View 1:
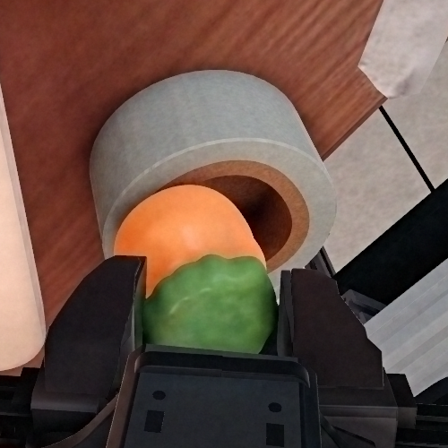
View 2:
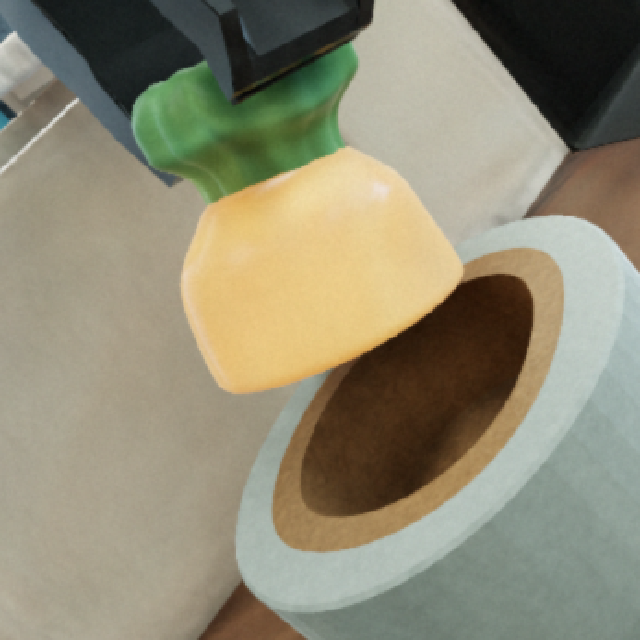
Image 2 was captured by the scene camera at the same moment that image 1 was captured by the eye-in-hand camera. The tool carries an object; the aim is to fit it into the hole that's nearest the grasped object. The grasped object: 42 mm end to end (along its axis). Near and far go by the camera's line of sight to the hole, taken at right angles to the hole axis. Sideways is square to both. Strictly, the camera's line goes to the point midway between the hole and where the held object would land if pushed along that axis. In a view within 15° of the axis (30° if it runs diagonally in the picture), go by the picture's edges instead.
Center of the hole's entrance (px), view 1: (220, 231)
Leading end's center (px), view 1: (185, 250)
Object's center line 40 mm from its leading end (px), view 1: (213, 327)
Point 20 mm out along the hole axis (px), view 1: (238, 285)
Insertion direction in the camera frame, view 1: [-0.11, -0.65, 0.75]
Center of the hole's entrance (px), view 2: (415, 388)
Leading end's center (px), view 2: (347, 329)
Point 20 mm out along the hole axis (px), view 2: (319, 290)
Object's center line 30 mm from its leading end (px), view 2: (256, 139)
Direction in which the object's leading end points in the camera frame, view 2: [0.41, 0.90, 0.17]
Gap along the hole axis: 8 mm
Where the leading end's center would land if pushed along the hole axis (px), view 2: (384, 366)
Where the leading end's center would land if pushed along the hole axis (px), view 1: (178, 228)

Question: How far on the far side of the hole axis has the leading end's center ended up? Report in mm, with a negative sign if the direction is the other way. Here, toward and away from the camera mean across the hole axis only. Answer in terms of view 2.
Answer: 12

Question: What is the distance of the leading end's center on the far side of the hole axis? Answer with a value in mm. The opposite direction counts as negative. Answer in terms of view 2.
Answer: 12

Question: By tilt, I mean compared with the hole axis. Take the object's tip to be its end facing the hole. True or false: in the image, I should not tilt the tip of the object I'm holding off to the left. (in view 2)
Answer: True

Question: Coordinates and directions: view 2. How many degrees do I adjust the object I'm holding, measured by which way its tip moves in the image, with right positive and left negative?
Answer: 19°

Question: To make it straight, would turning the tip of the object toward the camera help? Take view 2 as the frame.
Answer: No

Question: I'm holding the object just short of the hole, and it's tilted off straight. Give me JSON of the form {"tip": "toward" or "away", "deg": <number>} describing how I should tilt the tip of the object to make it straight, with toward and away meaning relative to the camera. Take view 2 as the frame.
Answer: {"tip": "away", "deg": 10}

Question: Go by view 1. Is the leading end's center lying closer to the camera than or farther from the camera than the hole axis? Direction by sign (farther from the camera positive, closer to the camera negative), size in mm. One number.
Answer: -6

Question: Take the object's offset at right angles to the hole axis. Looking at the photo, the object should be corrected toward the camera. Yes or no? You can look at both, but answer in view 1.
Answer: No

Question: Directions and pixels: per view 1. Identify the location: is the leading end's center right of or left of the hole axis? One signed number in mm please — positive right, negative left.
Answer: -11

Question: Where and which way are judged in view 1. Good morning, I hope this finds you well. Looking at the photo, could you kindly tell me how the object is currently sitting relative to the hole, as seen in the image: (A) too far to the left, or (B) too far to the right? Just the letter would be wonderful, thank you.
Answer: A
